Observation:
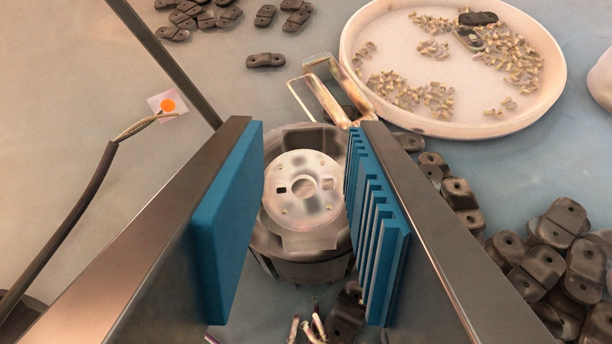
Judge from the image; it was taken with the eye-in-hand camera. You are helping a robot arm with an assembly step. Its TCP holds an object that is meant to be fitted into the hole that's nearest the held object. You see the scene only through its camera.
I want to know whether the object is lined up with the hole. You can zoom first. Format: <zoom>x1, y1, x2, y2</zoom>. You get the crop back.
<zoom>160, 64, 440, 344</zoom>
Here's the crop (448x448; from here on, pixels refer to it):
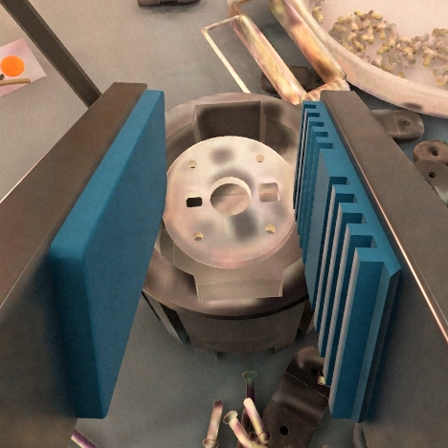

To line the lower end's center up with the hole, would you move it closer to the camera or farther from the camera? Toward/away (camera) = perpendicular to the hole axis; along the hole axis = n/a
Farther

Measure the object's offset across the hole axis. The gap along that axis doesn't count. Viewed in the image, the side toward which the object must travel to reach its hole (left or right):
Right

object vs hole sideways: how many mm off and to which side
0.8 mm, left

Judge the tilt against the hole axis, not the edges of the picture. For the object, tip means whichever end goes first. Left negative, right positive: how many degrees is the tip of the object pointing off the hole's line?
-3°

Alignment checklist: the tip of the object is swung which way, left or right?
left

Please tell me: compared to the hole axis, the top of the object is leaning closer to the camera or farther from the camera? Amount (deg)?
Closer, 6°

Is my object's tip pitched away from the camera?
Yes.

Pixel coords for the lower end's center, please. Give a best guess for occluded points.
(230, 201)

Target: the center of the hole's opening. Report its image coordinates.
(233, 189)

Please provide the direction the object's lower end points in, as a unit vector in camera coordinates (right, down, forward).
[-0.01, 0.44, 0.90]

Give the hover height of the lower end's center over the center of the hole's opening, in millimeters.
2.5 mm

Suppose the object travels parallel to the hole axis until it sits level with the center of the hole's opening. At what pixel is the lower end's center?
(230, 207)
